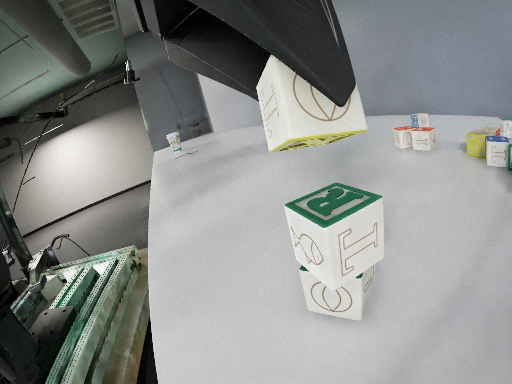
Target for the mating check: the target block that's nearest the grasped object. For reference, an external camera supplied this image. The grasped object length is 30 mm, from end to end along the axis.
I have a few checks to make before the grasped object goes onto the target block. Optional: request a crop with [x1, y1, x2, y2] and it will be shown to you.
[240, 30, 500, 290]
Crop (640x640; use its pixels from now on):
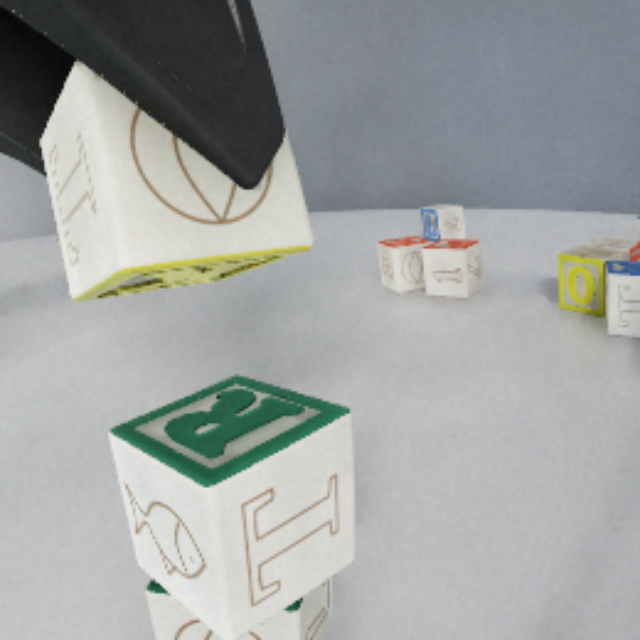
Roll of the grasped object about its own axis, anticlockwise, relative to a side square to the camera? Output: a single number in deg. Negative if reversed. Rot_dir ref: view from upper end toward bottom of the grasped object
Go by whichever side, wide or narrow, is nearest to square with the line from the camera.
25
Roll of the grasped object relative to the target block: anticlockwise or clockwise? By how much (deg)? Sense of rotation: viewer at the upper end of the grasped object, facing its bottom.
Clockwise, 8°
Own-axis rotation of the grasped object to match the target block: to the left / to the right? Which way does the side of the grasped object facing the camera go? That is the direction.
Right
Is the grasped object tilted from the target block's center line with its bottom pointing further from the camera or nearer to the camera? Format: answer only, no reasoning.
Nearer
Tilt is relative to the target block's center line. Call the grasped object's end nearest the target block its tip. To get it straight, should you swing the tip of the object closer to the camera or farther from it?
farther
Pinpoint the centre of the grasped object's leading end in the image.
(185, 277)
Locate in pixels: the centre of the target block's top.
(225, 418)
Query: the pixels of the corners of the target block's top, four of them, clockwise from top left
(103, 428), (236, 371), (355, 406), (206, 486)
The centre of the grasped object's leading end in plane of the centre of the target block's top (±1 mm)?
No
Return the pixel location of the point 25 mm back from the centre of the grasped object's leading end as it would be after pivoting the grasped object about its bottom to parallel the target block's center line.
(146, 116)
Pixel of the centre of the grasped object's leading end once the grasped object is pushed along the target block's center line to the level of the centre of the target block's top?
(212, 418)
